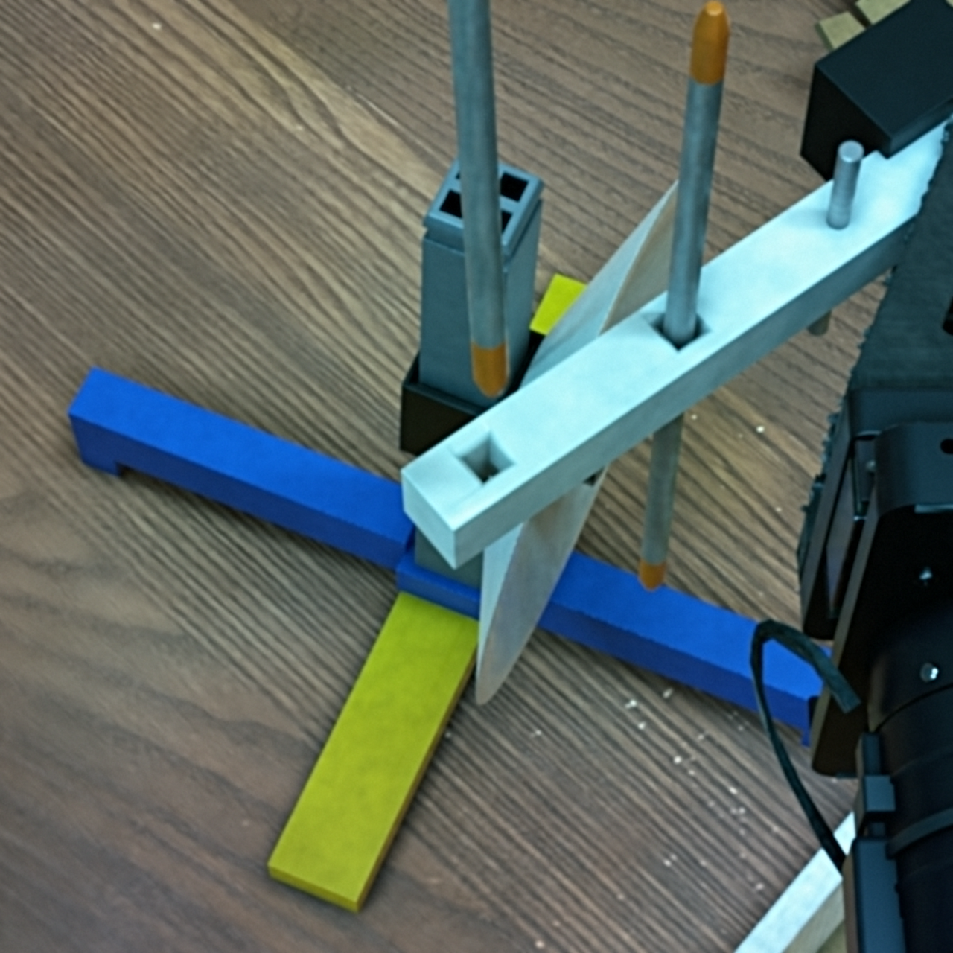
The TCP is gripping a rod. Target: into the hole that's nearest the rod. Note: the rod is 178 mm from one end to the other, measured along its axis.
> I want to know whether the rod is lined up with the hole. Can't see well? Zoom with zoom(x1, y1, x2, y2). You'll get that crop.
zoom(360, 250, 690, 580)
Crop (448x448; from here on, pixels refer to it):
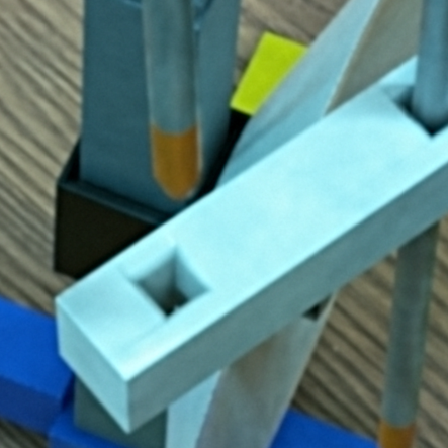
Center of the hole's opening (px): (171, 283)
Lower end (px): (178, 191)
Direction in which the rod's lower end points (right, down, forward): [0.04, 0.56, 0.83]
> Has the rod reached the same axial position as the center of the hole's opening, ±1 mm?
No
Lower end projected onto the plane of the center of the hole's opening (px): (178, 307)
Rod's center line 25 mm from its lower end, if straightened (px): (179, 75)
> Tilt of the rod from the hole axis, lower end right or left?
Right
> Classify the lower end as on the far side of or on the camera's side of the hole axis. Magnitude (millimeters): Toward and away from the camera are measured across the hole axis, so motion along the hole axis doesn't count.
Camera's side, 3 mm
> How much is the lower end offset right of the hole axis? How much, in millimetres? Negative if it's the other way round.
+1
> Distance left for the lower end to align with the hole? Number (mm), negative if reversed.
+1
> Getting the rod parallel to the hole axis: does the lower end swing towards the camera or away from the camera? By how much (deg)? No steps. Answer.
Away, 7 degrees
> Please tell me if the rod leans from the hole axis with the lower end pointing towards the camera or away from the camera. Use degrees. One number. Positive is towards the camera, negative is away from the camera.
+7
